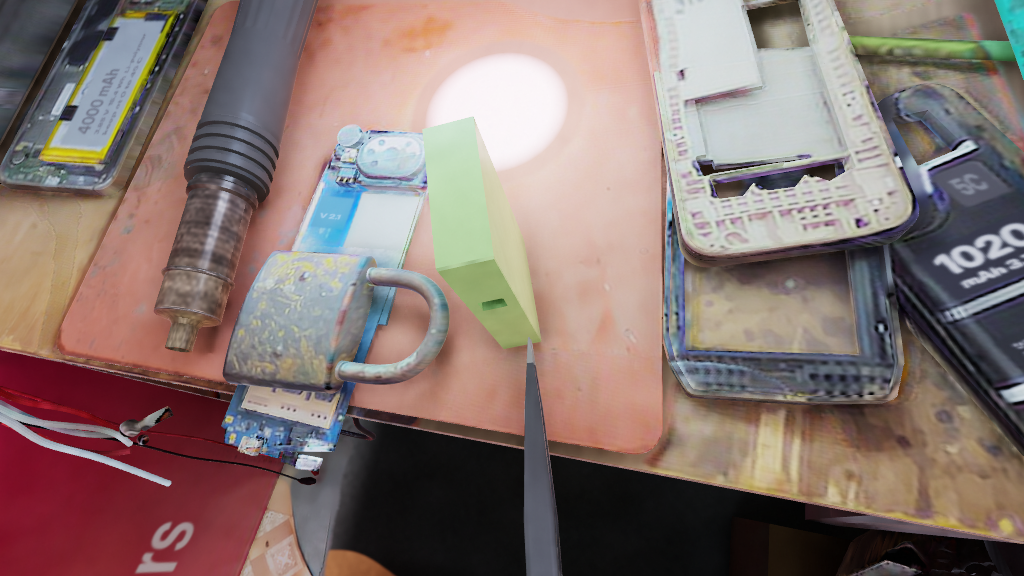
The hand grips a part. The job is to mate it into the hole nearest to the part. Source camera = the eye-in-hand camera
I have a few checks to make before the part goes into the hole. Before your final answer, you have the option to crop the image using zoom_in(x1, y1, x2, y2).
zoom_in(420, 280, 650, 510)
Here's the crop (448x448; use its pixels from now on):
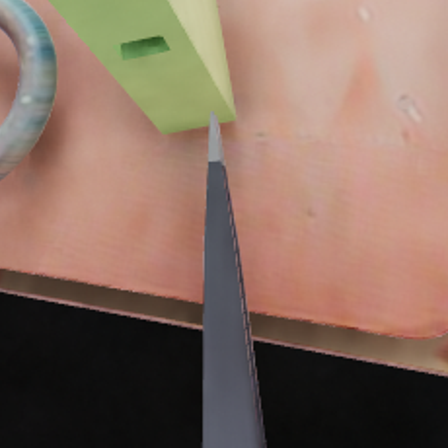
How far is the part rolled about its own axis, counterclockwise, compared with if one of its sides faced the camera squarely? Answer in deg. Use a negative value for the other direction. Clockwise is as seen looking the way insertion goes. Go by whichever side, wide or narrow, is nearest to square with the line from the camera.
12
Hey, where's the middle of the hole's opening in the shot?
(141, 48)
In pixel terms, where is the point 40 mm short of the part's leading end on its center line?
(232, 431)
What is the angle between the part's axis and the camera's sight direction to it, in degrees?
72 deg
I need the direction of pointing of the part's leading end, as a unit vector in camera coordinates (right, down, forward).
[-0.04, -0.92, 0.40]
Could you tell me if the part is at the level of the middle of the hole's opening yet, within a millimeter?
no
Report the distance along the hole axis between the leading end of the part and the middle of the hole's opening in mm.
11.7 mm
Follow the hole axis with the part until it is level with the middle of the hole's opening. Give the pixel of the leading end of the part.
(200, 35)
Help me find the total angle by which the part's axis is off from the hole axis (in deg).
6 deg
